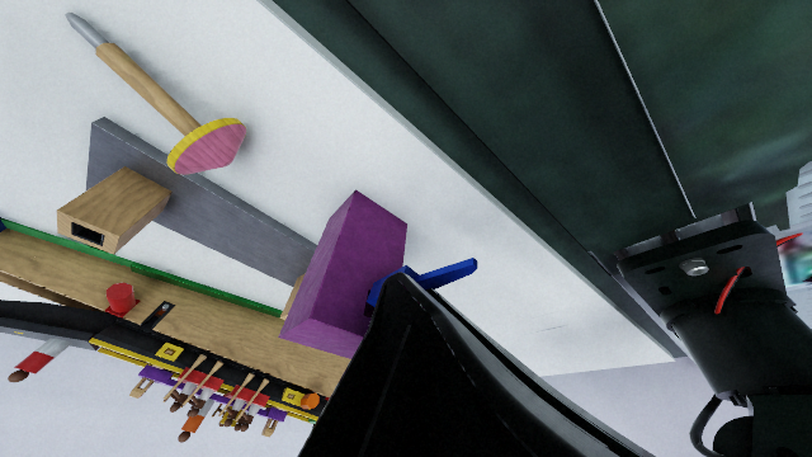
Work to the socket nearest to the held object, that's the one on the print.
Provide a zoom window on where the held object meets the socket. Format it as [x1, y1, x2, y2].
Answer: [330, 250, 460, 380]
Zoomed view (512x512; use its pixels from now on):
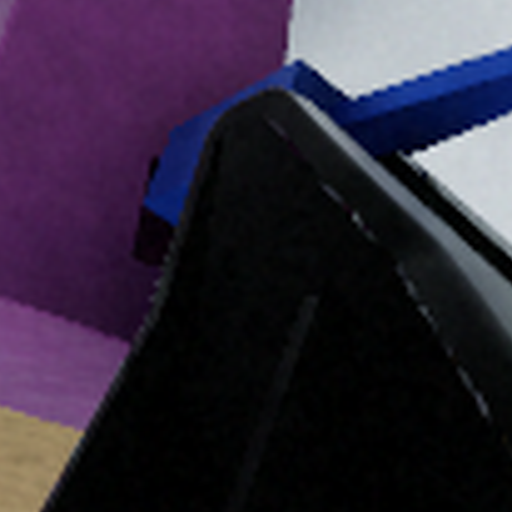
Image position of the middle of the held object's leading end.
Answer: [197, 193]
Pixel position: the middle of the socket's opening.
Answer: [191, 226]
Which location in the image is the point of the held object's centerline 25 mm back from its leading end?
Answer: [320, 134]
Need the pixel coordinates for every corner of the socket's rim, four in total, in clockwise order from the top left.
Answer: [152, 155], [244, 198], [231, 298], [130, 257]
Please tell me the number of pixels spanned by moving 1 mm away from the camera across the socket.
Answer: 5.9
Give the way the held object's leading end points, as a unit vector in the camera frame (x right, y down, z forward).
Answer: [-0.65, 0.46, 0.61]
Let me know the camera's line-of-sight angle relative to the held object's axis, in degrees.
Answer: 39°
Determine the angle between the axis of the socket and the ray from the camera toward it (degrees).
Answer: 39°
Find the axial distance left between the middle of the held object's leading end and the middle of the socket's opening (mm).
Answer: 4 mm
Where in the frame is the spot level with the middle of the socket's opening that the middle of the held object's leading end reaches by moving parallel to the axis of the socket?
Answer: [180, 201]
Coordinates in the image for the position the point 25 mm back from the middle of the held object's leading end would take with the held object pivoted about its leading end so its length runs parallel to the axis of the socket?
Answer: [319, 129]
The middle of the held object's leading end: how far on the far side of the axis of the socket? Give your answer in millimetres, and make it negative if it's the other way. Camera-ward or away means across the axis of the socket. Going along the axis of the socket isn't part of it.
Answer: 0
